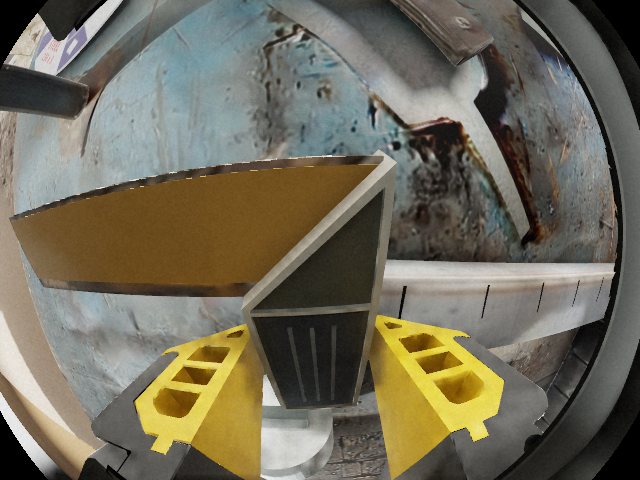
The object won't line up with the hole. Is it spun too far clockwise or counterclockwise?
It's spun 2° too far counterclockwise.
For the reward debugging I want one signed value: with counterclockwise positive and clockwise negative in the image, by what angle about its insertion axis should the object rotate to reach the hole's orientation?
-2°
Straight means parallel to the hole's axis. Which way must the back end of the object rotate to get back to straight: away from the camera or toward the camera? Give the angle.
Away from the camera, 8°
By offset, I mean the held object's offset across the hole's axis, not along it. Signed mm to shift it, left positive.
28.6 mm
